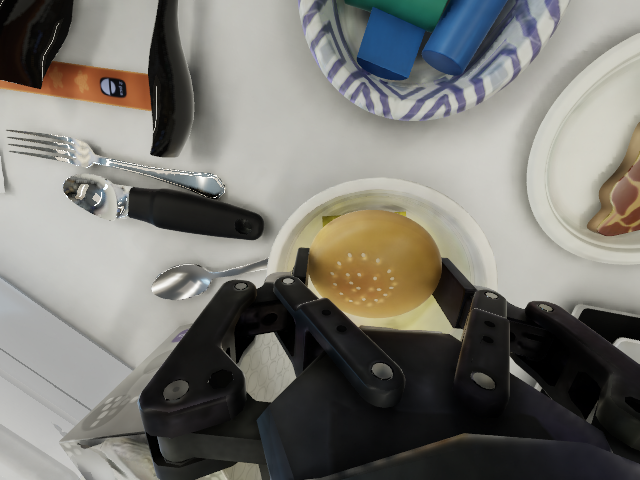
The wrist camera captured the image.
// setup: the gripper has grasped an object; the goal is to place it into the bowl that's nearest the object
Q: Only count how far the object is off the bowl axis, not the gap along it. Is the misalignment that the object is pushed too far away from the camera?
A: No
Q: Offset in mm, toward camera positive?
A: 29.8 mm
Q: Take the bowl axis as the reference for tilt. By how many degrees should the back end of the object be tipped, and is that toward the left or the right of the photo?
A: 2°, toward the right.
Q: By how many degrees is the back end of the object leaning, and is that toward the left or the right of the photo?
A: 2°, toward the left.
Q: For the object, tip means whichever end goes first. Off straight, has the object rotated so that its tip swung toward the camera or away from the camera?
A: Toward the camera
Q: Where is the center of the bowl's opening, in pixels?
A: (374, 291)
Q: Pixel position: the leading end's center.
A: (371, 264)
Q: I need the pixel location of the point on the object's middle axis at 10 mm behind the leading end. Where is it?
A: (371, 276)
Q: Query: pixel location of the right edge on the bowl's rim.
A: (486, 289)
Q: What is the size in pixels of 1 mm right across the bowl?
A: 1.5
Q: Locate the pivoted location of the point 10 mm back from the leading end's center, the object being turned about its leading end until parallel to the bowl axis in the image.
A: (372, 271)
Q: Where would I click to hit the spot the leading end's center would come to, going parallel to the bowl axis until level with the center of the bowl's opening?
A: (371, 251)
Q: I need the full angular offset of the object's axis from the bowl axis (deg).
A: 20
